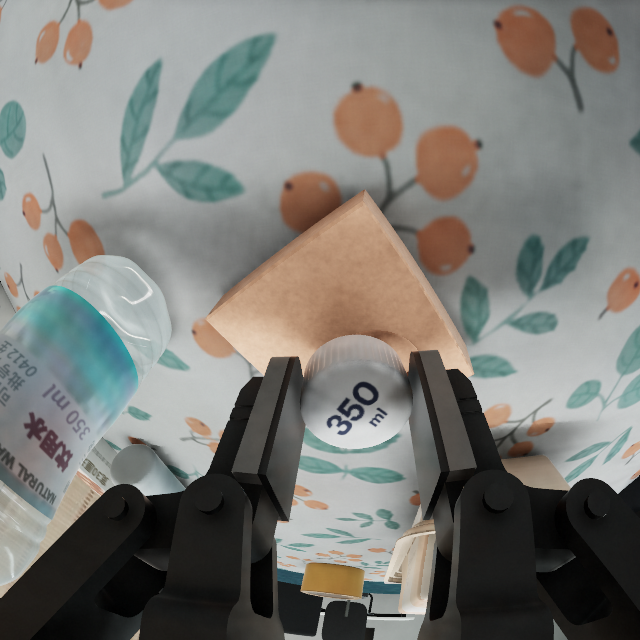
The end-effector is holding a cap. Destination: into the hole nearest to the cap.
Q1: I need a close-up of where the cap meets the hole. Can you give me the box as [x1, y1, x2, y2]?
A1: [220, 210, 470, 460]
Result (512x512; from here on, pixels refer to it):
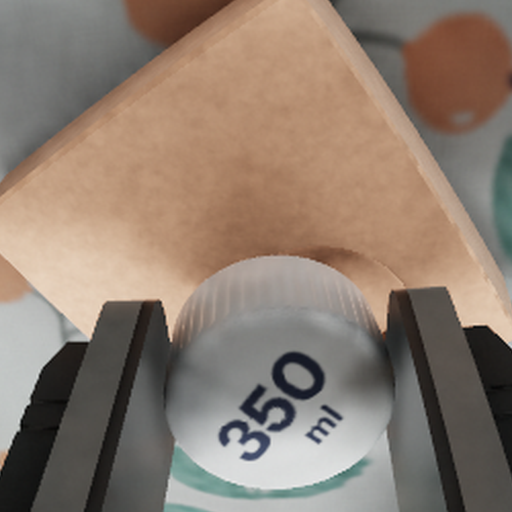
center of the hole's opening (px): [319, 322]
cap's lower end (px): [275, 348]
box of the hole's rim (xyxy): [226, 246, 413, 384]
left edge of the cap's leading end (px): [171, 347]
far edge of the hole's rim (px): [312, 384]
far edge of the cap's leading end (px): [273, 427]
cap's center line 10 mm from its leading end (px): [279, 390]
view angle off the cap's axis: 33 degrees
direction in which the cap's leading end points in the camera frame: [0.04, -0.38, 0.93]
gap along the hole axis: 15.9 mm
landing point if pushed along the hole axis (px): [282, 278]
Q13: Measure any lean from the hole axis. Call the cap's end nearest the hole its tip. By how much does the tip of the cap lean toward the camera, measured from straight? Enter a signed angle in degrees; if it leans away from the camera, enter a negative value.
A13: -13°
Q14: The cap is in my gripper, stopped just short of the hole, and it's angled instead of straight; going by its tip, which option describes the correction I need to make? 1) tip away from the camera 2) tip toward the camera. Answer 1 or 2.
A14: 2
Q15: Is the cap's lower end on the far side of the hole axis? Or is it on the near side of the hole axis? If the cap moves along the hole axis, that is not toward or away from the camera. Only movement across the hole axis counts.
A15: near side
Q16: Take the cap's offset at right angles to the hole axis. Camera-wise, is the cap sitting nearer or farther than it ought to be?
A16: nearer
